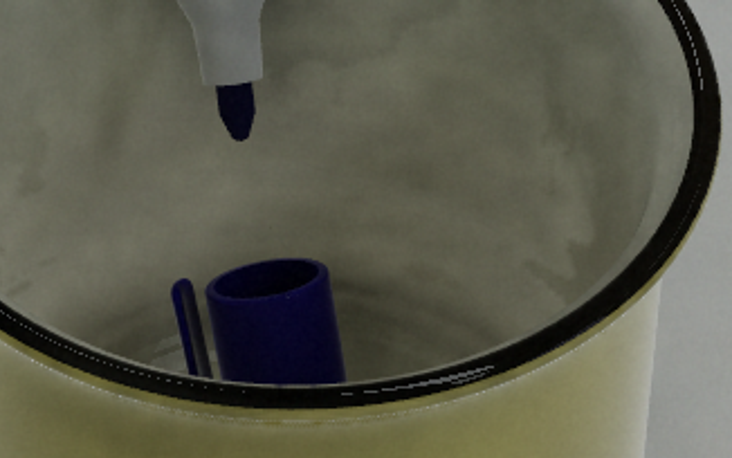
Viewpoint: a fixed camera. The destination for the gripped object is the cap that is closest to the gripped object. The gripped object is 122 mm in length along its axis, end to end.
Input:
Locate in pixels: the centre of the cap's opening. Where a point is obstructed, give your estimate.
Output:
(266, 279)

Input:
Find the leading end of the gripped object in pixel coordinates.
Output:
(241, 141)

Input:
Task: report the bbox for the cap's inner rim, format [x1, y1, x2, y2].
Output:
[213, 260, 318, 298]

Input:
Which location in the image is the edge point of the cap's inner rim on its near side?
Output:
(269, 295)

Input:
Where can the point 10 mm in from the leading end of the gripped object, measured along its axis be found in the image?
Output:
(230, 59)

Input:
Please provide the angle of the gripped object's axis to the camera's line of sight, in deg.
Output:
80.6

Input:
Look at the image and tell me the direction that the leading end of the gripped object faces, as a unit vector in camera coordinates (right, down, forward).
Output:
[0.12, 0.96, 0.25]

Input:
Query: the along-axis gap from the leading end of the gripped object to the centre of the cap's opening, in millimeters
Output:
19

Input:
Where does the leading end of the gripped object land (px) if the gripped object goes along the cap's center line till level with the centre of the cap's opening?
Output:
(268, 292)

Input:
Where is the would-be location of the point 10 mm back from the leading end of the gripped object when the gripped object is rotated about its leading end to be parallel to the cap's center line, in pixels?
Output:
(226, 62)

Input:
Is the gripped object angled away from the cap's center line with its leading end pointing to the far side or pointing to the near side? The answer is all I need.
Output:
Near side

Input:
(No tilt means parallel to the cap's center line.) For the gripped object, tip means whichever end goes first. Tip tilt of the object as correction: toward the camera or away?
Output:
As correction, the tip should be tilted 6.5° away from the camera.

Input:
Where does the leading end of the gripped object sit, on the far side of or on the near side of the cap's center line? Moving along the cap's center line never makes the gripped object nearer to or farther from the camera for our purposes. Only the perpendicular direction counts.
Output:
Near side

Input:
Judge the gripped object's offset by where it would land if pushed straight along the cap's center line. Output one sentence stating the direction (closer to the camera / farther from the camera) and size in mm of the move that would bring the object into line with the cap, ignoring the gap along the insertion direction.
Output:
Move it 5 mm farther from the camera.

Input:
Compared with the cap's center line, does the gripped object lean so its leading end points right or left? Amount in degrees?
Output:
2.9° left
